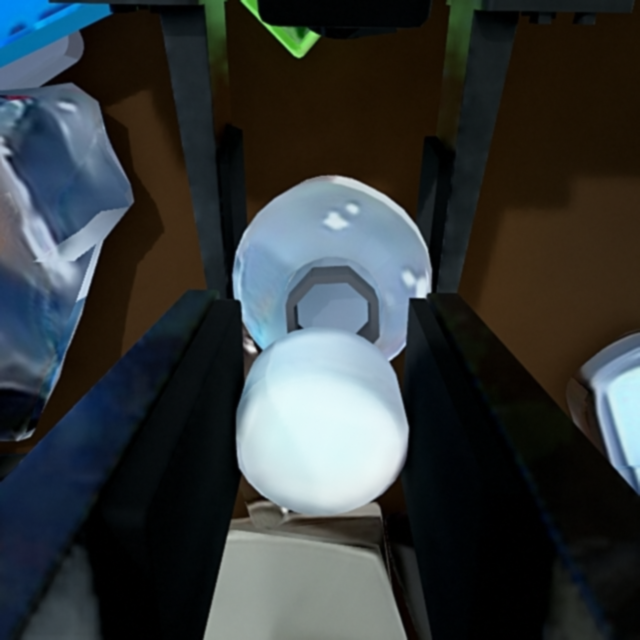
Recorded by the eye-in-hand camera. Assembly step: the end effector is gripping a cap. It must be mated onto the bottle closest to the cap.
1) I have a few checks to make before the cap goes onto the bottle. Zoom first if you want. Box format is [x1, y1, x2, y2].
[150, 180, 480, 510]
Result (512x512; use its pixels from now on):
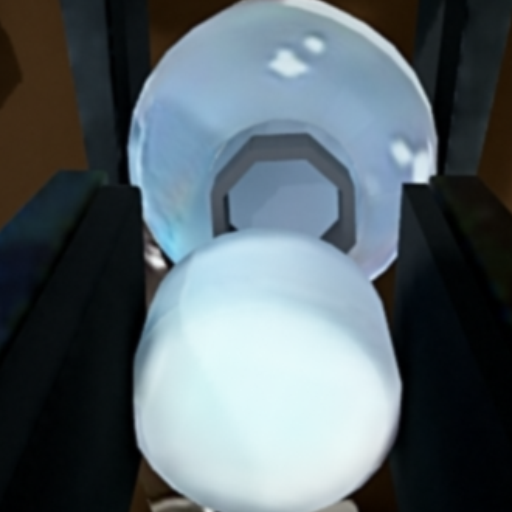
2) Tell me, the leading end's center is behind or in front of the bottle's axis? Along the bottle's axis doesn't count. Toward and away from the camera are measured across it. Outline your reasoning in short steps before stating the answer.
Leading end at x=266, y=340, bottle at x=283, y=220
Gap along the axis ≈ 20.5 mm
Pushed straight on, it lands at x=268, y=268
Its miss has a component of 48.1 px away from the viewer
Scale that way ≈ 8.51 px/mm
Offset = 48.1 / 8.51 = 5.7 mm
So: Behind
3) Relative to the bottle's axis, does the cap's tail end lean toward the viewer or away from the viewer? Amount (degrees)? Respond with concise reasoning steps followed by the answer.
Leading end at x=266, y=340
10 mm back along its center line: x=264, y=398
If it were straight, that would be at x=265, y=389
The difference has a component of 8.9 px away from the viewer
At about 11.35 px/mm, that's 8.9 / 11.35 = 0.8 mm
Its tail end leans asin(0.8 / 10) = 5° that way, so its leading end points toward the viewer
So: Away, 5°
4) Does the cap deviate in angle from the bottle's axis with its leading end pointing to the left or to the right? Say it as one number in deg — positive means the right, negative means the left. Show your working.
Leading end at x=266, y=340
10 mm back along its center line: x=264, y=398
If it were straight, that would be at x=265, y=389
The difference has a component of 1.2 px to the left
At about 12.45 px/mm, that's 1.2 / 12.45 = 0.1 mm
Its tail end leans asin(0.1 / 10) = 1° that way, so its leading end points to the right
So: 1
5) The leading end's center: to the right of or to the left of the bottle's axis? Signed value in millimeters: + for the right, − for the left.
-1.8
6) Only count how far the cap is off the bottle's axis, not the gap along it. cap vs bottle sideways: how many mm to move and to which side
1.8 mm, right
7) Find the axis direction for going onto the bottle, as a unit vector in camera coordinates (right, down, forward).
[0.01, -0.26, 0.96]
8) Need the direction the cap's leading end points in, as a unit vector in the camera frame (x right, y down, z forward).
[0.02, -0.34, 0.94]
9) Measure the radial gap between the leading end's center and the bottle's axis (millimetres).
5.9 mm
